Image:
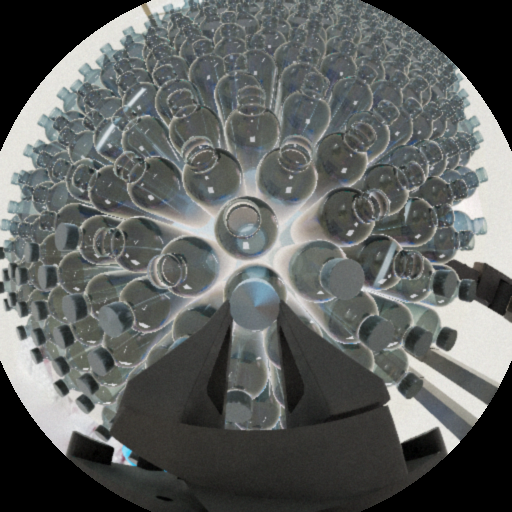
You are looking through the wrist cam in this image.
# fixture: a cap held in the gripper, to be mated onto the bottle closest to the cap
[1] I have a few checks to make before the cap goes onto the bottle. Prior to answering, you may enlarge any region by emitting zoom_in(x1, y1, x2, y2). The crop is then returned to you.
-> zoom_in(200, 230, 310, 340)
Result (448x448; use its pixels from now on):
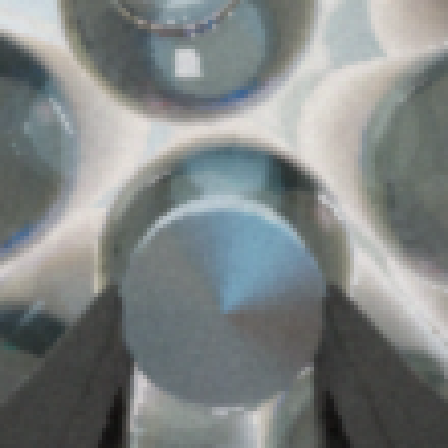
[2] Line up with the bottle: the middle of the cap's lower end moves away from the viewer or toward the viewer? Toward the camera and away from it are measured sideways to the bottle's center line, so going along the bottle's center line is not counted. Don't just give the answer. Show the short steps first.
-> Leading end at (222, 285), bottle at (223, 348)
Gap along the axis ≈ 4.6 mm
Pushed straight on, it lands at (222, 278)
Its miss has a component of 69.3 px toward the viewer
Scale that way ≈ 5.93 px/mm
Offset = 69.3 / 5.93 = 11.7 mm
Final answer: Away
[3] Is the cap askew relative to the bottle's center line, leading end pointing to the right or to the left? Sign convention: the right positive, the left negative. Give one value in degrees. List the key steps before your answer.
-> Leading end at (222, 285)
10 mm back along its center line: (222, 301)
If it were straight, that would be at (221, 303)
The difference has a component of 0.8 px to the right
At about 7.13 px/mm, that's 0.8 / 7.13 = 0.1 mm
Its rear end leans asin(0.1 / 10) = 1° that way, so its leading end points to the left
Final answer: -1
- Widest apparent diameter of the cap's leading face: 181 px
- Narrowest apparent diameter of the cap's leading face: 174 px
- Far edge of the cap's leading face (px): (219, 371)
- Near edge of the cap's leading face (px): (224, 195)
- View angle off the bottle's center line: 19 degrees
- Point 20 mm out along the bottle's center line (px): (221, 394)
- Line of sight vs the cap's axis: 13 degrees
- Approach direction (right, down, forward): [0.00, -0.02, 1.00]
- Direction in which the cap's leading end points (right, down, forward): [-0.01, 0.01, 1.00]
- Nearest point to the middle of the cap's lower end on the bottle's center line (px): (222, 357)
